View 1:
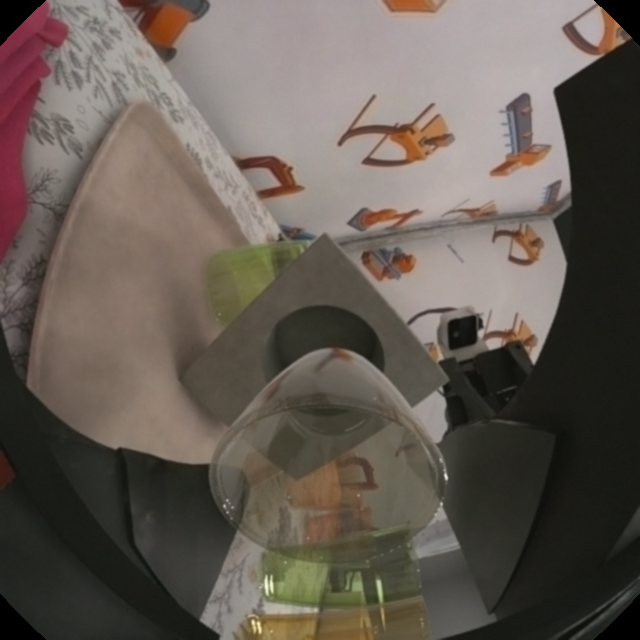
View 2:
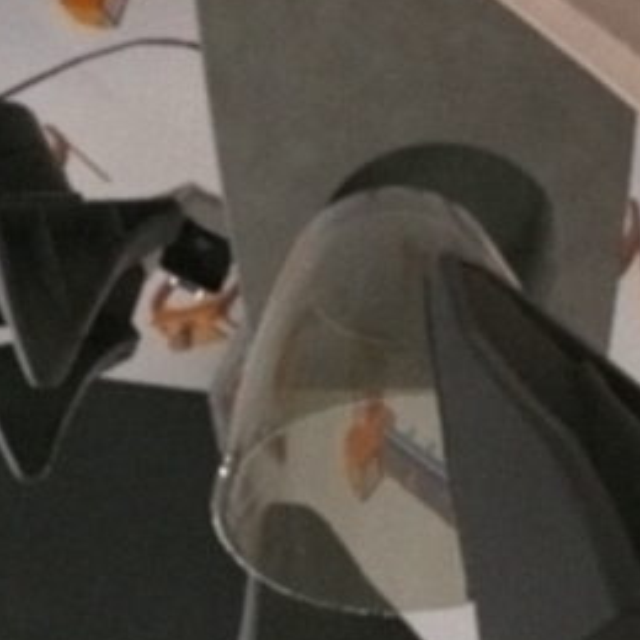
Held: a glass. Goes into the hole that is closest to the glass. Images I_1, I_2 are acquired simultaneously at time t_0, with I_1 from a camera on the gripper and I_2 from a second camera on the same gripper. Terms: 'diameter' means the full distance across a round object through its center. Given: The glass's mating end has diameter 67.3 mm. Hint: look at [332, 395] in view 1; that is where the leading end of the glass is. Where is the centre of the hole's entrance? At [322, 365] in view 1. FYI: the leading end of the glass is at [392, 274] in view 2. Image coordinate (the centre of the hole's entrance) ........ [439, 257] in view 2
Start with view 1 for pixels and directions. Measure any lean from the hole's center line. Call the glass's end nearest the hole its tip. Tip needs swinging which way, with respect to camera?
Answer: Toward the camera.
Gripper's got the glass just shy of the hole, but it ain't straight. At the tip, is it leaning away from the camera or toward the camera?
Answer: Away
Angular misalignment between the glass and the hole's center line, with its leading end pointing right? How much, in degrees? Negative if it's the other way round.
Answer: 1
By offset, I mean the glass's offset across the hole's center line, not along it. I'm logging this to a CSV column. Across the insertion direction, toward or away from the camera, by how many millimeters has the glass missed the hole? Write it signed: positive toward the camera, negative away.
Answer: -11.0
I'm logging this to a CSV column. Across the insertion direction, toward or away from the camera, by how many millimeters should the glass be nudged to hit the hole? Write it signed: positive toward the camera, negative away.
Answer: 11.0
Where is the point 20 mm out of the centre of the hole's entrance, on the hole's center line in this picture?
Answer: [320, 383]
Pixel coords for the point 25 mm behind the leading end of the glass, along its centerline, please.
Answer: [331, 419]
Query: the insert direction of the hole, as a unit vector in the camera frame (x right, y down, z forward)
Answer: [0.05, -0.29, 0.96]
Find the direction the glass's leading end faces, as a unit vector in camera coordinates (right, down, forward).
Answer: [0.06, -0.20, 0.98]
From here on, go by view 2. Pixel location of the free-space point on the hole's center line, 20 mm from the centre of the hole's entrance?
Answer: [440, 298]
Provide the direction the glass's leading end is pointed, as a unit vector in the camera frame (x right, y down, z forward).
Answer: [-0.09, -0.54, 0.84]
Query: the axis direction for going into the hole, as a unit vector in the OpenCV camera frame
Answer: [-0.02, -0.48, 0.87]
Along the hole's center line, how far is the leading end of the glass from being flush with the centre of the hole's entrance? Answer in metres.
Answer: 0.0131 m
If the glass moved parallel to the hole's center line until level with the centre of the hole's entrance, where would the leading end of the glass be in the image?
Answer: [394, 249]
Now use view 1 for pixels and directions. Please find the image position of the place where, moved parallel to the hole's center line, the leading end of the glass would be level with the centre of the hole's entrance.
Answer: [333, 383]
